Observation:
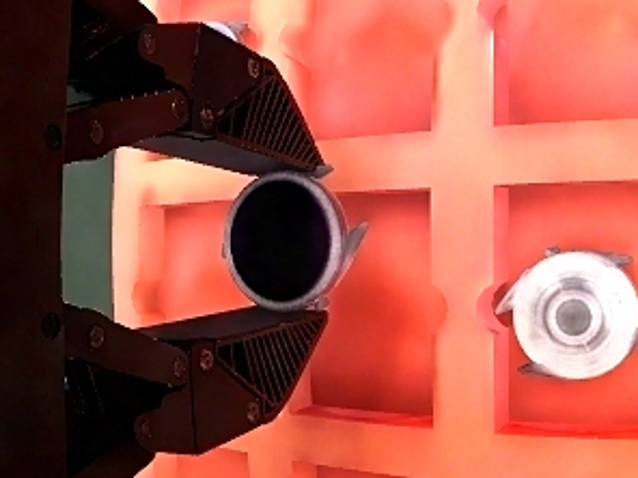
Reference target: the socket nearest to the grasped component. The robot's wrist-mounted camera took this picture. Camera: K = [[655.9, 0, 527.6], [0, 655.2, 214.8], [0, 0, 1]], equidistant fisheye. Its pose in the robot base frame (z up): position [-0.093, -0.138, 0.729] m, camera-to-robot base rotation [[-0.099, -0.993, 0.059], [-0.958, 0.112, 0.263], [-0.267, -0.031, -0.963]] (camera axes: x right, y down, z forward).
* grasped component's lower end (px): [294, 241]
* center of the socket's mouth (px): [352, 309]
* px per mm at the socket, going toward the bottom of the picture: 2.9
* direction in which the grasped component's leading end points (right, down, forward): [0.16, 0.05, 0.99]
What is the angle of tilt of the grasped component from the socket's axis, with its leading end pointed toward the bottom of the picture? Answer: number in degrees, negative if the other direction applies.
0
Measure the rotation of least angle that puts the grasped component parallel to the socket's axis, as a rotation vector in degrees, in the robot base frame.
[-6, 0, 0]
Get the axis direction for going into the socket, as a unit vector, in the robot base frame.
[0.00, 0.00, -1.00]
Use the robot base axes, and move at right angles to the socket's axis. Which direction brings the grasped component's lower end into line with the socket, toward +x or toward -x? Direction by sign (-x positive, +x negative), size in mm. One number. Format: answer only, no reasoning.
+24
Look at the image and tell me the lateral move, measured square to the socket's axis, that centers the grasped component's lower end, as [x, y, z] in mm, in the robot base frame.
[-23.7, -1.3, 0.0]
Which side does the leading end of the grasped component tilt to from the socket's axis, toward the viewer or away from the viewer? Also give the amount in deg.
away, 6°
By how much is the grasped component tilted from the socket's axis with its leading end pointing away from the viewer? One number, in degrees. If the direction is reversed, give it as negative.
+6
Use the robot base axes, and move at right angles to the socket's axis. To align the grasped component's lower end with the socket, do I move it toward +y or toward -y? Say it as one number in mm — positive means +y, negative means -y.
-1
